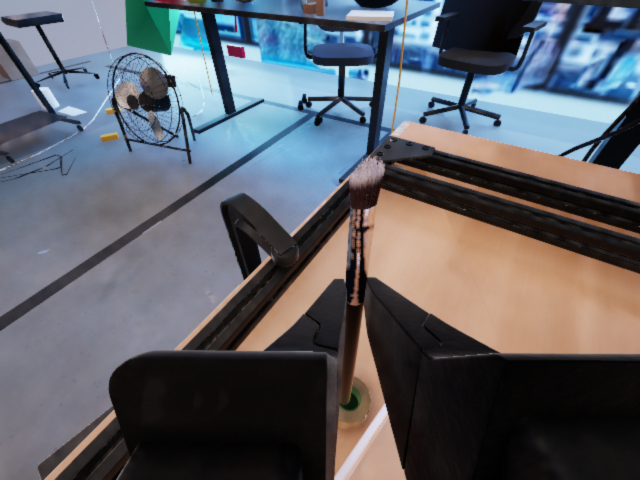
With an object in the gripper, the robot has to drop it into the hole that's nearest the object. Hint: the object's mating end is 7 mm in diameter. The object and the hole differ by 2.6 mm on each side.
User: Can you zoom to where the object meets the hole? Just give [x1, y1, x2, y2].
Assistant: [310, 340, 410, 440]
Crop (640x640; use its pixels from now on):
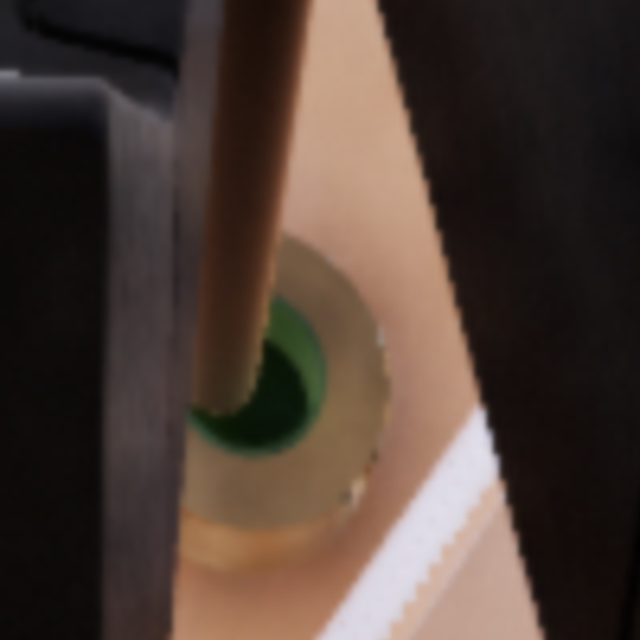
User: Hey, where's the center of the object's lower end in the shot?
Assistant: (216, 381)
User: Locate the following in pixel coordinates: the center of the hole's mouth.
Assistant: (248, 370)
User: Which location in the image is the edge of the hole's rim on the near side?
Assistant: (236, 446)
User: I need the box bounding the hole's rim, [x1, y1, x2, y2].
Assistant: [178, 295, 318, 448]
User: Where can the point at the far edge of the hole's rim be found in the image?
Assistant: (259, 297)
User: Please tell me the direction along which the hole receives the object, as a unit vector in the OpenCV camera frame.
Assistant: [0.02, 0.70, 0.72]
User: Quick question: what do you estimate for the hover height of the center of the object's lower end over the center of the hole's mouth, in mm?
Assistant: 1.8 mm
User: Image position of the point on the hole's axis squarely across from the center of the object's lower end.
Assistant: (249, 363)
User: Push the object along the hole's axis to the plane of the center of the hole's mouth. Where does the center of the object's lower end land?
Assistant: (215, 387)
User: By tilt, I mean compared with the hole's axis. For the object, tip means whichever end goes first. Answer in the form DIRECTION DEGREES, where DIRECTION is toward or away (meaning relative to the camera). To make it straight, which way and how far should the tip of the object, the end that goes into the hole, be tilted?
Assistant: away 8
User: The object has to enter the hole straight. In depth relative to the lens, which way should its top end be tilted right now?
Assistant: Toward the lens
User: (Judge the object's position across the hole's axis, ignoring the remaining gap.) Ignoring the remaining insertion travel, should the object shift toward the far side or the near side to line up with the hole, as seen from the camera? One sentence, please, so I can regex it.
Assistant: It should shift toward the far side.
